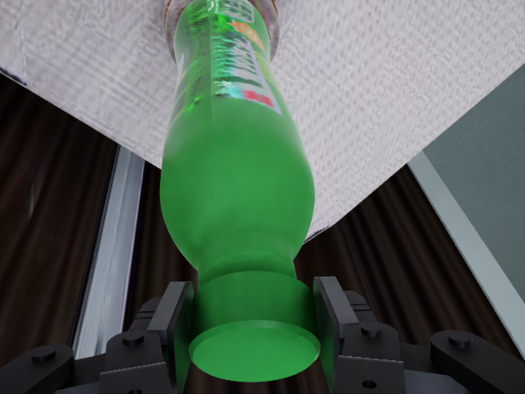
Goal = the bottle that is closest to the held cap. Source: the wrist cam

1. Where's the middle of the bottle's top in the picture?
(248, 290)
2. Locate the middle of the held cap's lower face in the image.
(253, 305)
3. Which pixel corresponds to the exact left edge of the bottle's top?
(199, 296)
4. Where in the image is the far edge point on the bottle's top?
(251, 320)
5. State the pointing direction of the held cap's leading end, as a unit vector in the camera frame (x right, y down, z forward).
[-0.03, -0.73, 0.68]
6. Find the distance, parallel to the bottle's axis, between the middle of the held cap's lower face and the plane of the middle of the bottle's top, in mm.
8.2 mm
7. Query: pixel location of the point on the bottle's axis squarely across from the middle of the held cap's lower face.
(250, 309)
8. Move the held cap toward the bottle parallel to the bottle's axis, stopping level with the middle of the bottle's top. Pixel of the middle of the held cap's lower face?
(251, 286)
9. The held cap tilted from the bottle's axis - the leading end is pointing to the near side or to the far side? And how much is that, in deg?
9° to the near side
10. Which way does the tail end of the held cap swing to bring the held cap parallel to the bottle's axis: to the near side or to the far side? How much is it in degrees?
9° to the near side
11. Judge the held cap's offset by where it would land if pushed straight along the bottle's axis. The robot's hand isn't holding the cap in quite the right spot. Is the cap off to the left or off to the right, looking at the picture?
It's off to the right.
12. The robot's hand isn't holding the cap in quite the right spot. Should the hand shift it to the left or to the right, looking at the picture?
It should shift it to the left.
